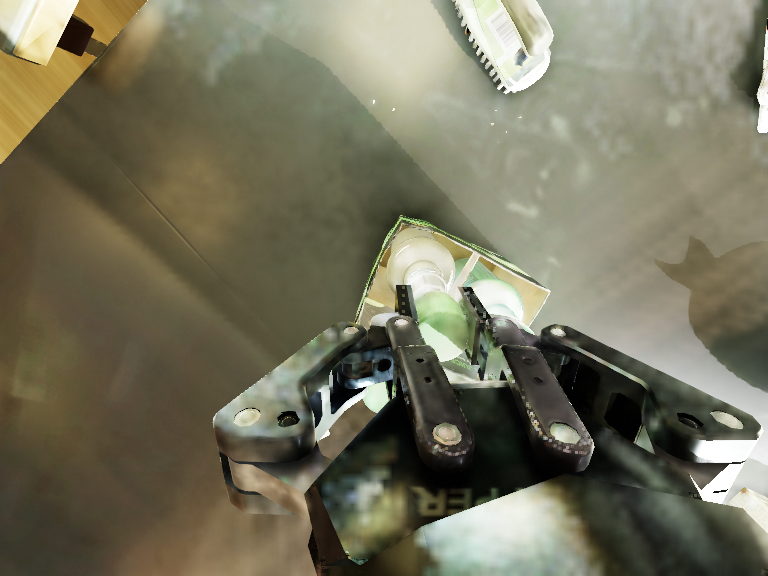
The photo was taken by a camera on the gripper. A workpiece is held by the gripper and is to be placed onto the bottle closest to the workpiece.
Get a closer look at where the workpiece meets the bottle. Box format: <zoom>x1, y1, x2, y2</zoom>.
<zoom>370, 260, 470, 360</zoom>
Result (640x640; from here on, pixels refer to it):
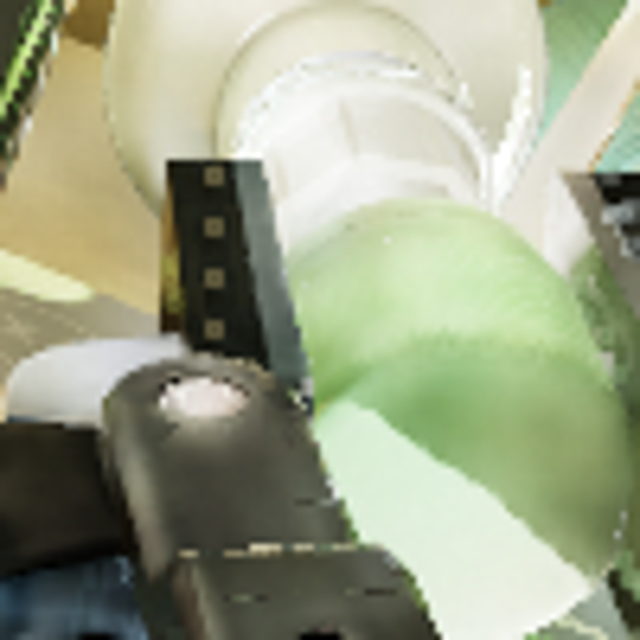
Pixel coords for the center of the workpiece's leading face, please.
(407, 345)
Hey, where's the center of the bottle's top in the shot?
(382, 272)
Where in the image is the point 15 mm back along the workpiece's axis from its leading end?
(439, 444)
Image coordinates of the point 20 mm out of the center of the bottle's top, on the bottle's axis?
(408, 360)
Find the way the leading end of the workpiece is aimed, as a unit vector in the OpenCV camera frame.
[-0.02, -0.39, 0.92]
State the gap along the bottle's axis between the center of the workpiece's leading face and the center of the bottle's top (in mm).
13.1
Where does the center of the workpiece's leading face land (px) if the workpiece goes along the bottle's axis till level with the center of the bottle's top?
(390, 288)
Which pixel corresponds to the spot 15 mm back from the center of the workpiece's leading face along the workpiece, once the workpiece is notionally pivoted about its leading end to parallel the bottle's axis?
(430, 421)
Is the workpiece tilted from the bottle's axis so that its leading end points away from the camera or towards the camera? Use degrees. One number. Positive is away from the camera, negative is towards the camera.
-7
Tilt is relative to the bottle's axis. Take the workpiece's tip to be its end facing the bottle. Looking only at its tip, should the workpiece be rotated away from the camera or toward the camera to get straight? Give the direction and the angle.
Away from the camera, 7°
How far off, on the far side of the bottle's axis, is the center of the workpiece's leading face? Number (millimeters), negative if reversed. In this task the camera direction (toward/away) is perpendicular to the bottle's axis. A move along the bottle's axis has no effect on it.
1.5
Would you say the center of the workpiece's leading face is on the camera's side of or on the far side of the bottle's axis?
far side
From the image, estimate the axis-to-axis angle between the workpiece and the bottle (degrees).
7
